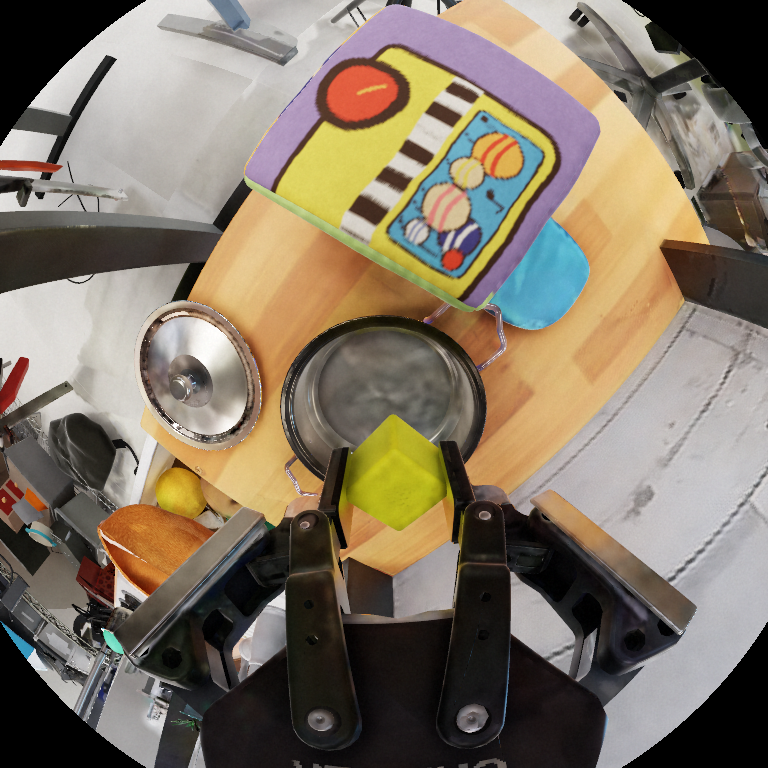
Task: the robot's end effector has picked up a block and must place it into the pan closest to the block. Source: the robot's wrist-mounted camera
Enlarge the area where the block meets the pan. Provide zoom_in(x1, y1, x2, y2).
zoom_in(150, 170, 560, 580)
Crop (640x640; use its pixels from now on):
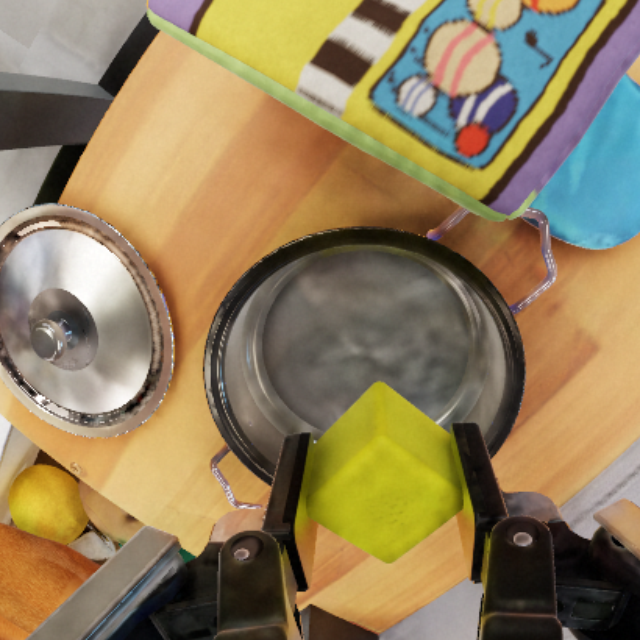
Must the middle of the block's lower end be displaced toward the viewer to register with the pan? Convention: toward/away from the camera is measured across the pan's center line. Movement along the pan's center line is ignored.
Yes
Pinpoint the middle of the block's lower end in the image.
(383, 441)
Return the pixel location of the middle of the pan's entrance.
(363, 393)
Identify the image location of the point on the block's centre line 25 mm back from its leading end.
(385, 499)
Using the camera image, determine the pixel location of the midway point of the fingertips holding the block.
(383, 450)
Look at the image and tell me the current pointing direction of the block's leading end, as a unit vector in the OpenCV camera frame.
[0.01, -0.36, 0.93]
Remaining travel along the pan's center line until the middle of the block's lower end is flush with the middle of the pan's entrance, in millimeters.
17.0 mm
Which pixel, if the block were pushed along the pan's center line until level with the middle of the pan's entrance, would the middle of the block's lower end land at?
(382, 410)
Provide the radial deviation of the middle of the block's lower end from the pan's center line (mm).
8.3 mm
